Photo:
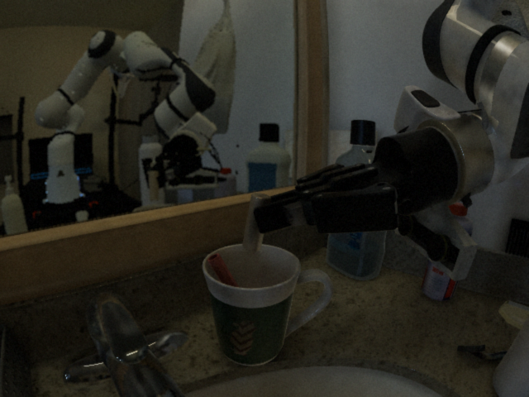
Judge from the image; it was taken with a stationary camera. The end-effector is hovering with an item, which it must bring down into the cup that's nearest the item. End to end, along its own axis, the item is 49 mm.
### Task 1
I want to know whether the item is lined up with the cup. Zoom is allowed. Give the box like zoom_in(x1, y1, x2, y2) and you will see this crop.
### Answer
zoom_in(160, 130, 360, 330)
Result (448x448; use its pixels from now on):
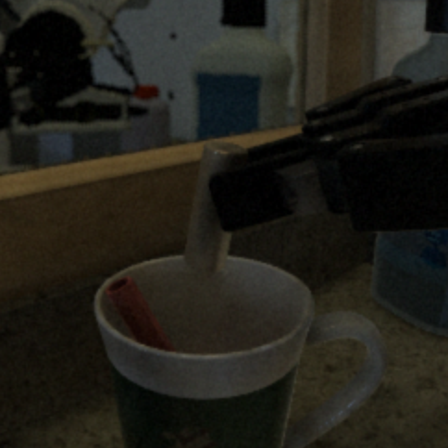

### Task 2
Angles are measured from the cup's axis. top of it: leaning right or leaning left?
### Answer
right

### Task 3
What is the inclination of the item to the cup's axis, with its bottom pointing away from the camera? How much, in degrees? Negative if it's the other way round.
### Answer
3

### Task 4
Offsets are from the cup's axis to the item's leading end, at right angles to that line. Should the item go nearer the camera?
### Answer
No
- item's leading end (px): [204, 263]
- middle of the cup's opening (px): [204, 297]
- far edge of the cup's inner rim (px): [204, 255]
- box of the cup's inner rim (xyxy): [101, 255, 307, 354]
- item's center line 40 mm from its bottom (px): [222, 168]
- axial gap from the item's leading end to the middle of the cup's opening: 17 mm
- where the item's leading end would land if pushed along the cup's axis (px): [204, 301]
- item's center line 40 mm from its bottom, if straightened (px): [204, 165]
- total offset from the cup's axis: 4 mm
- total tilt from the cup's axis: 10°
